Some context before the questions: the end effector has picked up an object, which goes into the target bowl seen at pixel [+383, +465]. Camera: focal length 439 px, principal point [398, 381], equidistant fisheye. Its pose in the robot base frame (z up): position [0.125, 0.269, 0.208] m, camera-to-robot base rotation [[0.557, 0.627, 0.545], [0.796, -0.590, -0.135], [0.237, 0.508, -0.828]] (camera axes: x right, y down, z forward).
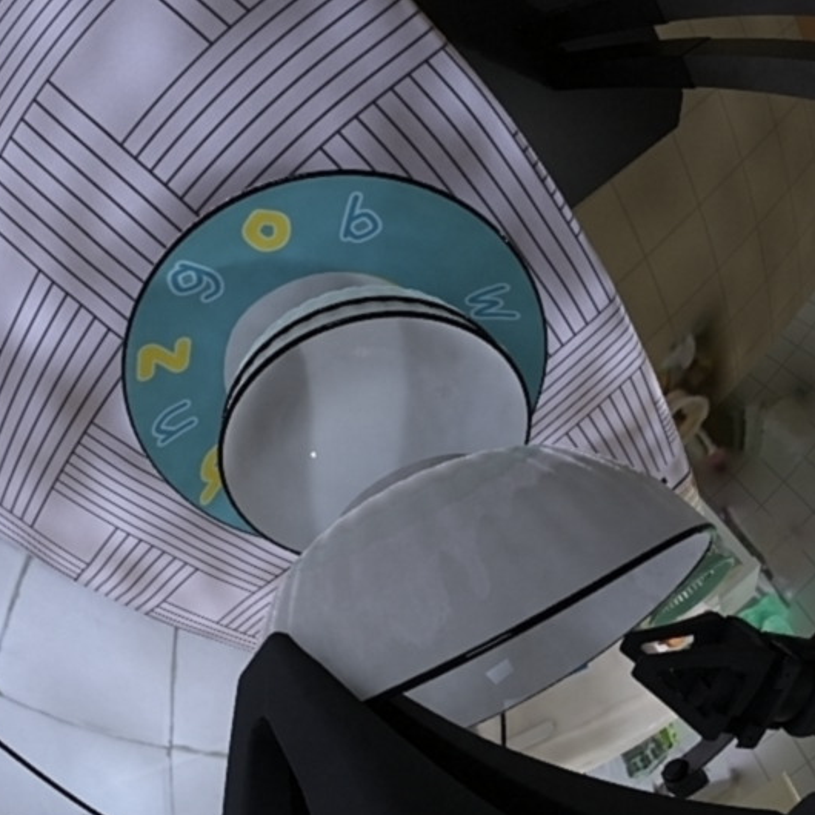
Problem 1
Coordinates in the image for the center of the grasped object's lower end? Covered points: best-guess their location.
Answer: [421, 521]

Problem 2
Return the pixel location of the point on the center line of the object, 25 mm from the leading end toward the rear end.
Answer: [457, 591]

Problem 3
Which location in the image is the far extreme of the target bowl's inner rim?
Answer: [415, 550]

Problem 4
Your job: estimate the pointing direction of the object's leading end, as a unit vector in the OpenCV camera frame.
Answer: [-0.36, -0.56, 0.75]

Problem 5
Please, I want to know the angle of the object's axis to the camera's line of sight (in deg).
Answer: 59

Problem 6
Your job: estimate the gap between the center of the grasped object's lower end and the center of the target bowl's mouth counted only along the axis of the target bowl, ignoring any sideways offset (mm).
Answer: 34

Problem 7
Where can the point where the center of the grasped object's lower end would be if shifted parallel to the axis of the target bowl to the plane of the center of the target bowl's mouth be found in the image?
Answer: [394, 448]

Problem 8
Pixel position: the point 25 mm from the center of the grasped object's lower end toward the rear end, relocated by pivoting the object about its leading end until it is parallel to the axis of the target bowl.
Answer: [447, 591]

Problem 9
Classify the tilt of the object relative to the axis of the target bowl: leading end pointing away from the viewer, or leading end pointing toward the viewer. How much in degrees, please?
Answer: 7 degrees toward

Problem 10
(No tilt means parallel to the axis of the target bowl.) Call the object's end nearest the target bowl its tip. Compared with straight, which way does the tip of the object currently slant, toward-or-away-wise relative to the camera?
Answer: Toward the camera

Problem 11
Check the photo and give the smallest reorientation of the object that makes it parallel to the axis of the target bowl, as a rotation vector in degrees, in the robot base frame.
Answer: [3, -8, 0]

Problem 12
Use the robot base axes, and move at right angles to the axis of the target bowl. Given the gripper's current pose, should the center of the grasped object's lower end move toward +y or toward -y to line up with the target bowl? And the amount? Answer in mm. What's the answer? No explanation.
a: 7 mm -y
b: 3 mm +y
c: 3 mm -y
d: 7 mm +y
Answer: a

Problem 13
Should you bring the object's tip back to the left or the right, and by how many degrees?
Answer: The right, 6°

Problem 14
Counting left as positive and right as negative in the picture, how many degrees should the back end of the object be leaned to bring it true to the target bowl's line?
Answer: 6°

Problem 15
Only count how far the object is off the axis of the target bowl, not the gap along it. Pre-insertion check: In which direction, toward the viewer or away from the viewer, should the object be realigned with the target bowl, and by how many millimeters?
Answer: Away from the viewer, 6 mm

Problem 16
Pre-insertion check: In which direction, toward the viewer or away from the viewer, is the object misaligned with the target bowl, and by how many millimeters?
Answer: Toward the viewer, 6 mm

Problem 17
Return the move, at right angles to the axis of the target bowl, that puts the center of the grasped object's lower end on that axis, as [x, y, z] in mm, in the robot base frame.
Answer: [3.6, -7.2, 0.0]

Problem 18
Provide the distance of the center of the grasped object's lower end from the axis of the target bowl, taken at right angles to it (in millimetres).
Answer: 8
